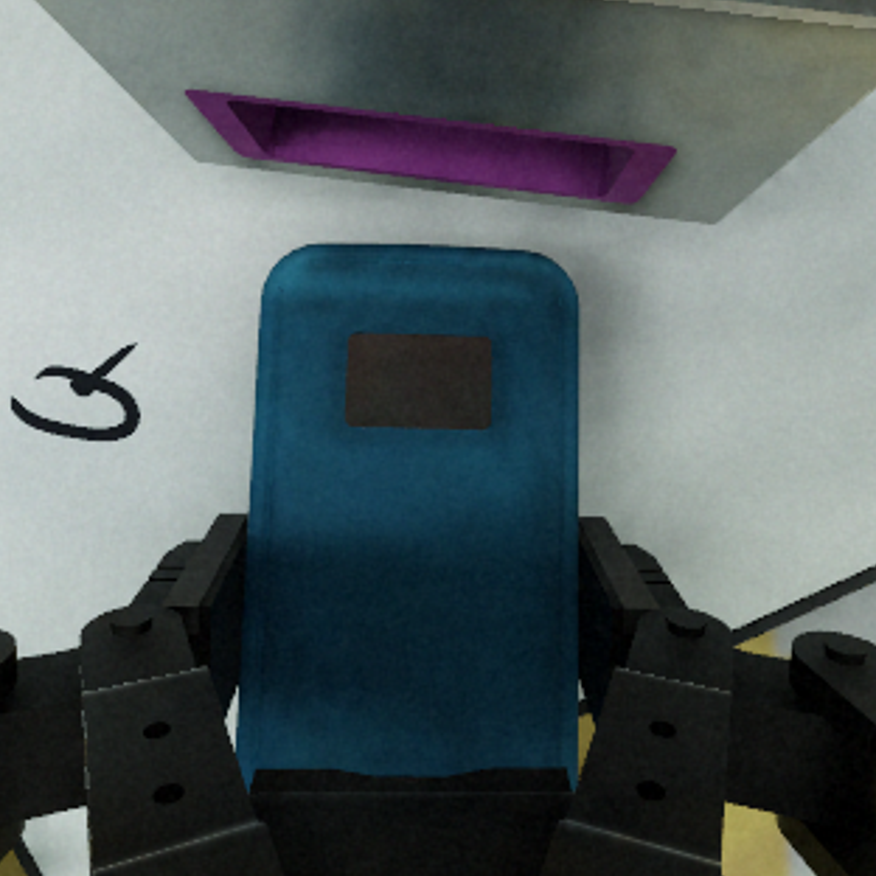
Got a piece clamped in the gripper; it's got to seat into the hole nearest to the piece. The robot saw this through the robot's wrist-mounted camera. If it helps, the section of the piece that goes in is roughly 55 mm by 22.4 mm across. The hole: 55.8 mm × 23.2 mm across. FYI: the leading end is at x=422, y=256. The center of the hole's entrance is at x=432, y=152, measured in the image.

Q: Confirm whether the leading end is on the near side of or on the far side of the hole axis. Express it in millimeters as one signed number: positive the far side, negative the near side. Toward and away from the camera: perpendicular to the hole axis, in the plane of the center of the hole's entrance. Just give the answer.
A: 33
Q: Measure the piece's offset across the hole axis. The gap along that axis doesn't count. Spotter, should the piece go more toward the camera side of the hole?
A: Yes
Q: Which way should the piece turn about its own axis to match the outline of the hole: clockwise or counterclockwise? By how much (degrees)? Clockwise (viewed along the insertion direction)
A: Counterclockwise, 4 degrees
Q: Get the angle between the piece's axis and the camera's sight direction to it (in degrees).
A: 78 degrees
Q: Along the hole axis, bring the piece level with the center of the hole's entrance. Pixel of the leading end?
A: x=429, y=210
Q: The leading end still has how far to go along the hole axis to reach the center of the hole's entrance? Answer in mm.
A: 9 mm
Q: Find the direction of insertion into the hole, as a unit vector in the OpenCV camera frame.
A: [0.13, -0.98, 0.13]
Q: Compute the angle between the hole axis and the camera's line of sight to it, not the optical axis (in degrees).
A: 71 degrees
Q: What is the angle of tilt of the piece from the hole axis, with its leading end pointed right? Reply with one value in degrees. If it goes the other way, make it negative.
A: -6
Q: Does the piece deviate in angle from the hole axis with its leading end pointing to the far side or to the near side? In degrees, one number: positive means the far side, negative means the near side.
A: 1
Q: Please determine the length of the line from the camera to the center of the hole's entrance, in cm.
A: 12.5 cm
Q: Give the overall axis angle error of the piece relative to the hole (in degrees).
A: 6 degrees
